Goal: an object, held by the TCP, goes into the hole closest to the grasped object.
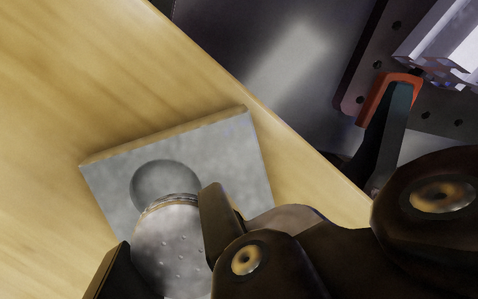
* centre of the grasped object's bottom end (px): [182, 238]
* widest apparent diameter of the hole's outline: 73 px
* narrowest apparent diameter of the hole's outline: 63 px
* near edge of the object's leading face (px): [189, 193]
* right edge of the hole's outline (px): [201, 198]
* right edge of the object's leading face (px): [229, 246]
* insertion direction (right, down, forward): [0.07, -0.37, 0.93]
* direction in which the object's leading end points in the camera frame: [0.06, -0.15, 0.99]
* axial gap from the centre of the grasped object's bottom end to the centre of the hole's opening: 43 mm
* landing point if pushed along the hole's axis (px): [186, 177]

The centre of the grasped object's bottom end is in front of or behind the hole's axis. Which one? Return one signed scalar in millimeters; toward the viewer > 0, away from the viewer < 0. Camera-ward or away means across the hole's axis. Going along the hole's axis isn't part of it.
10

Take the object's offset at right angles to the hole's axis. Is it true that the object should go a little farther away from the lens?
Yes

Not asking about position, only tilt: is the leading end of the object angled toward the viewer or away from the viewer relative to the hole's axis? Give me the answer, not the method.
away
